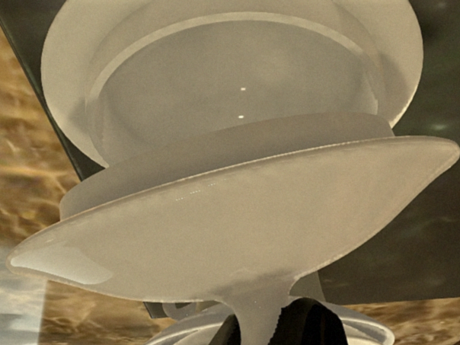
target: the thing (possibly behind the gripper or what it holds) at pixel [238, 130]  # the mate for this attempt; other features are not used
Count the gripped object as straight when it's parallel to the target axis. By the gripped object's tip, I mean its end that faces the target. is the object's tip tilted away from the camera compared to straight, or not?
no
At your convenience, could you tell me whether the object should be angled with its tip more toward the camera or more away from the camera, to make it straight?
Away
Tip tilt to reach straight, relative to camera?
21° away from the camera.
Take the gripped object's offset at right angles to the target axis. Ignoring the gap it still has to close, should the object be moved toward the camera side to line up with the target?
No
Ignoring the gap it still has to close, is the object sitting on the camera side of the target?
Yes
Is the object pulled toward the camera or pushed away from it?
pulled
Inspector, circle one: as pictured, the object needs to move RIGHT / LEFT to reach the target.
Right
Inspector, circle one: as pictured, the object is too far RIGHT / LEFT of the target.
Left
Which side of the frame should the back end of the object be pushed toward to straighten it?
Left
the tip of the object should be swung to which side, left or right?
right
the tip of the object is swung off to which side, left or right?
left
